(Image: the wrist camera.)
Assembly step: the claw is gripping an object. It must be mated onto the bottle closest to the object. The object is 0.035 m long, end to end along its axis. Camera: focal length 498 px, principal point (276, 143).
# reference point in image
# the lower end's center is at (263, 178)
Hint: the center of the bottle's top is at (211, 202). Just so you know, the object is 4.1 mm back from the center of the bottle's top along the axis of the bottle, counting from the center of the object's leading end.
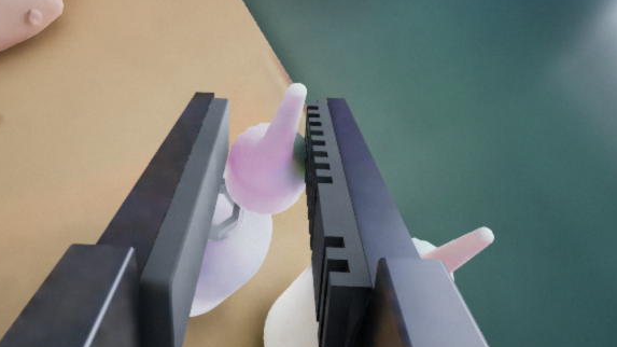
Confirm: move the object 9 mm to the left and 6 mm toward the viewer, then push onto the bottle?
Yes. It's already straight, so go ahead.
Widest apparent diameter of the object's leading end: 79 px
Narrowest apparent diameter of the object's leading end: 73 px
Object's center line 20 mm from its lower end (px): (278, 134)
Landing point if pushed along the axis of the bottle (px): (261, 185)
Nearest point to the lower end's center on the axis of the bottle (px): (212, 196)
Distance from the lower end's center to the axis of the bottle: 11 mm
